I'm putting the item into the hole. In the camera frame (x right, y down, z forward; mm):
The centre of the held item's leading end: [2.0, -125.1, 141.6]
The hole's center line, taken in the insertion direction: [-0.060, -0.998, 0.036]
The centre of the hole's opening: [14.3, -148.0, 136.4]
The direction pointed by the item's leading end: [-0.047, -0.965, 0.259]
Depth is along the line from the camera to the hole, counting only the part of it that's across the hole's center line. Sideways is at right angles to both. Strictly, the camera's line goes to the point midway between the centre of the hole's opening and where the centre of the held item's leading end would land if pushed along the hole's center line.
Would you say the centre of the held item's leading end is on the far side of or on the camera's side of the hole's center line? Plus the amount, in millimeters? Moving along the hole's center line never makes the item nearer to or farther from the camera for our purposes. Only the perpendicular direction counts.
4.3 mm to the far side
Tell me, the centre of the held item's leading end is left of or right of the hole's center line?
left
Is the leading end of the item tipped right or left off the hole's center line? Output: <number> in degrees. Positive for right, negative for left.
-1
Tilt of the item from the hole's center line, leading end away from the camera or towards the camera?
away
